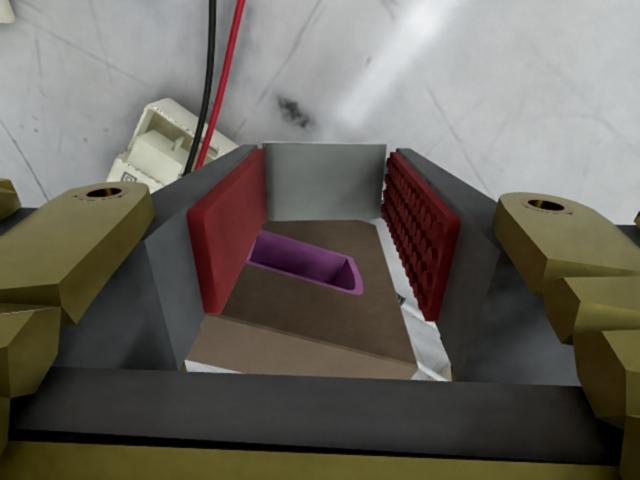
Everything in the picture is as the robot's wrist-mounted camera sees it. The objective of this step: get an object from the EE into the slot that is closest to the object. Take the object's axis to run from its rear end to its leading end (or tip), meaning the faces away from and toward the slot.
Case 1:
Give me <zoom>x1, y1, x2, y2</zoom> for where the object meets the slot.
<zoom>200, 90, 430, 320</zoom>
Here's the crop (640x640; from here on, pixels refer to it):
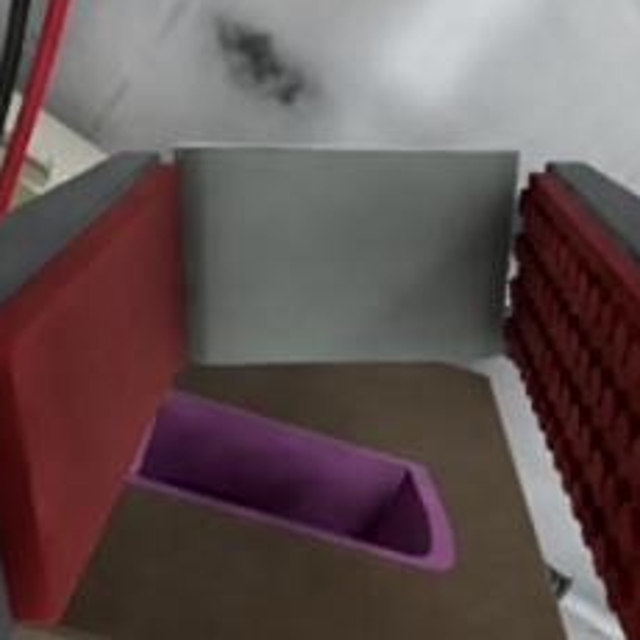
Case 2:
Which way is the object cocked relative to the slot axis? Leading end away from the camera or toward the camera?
Toward
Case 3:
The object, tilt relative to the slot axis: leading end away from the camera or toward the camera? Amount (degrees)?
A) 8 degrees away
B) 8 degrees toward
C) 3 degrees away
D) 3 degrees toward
B
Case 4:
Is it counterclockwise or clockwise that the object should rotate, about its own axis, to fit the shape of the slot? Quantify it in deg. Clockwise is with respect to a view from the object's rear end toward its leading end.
6 degrees clockwise
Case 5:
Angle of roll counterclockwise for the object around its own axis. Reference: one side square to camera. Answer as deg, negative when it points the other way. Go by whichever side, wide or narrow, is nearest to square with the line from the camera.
+8
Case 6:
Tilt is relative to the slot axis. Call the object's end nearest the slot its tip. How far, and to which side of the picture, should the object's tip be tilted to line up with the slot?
20° to the left
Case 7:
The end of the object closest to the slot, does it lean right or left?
It leans right.
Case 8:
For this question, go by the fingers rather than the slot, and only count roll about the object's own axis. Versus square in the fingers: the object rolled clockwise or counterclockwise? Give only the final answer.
Counterclockwise
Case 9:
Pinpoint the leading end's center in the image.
(338, 343)
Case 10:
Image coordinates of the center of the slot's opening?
(285, 471)
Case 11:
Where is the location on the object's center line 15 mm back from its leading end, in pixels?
(341, 226)
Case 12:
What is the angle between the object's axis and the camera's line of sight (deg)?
74
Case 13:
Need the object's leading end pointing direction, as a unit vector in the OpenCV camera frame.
[-0.02, 0.93, 0.36]
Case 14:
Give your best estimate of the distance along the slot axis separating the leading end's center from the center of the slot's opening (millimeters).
22.0
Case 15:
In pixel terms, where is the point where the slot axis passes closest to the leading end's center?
(339, 341)
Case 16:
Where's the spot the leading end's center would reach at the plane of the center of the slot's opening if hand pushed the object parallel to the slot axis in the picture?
(284, 473)
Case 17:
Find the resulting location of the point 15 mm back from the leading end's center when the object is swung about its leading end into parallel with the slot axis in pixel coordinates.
(382, 239)
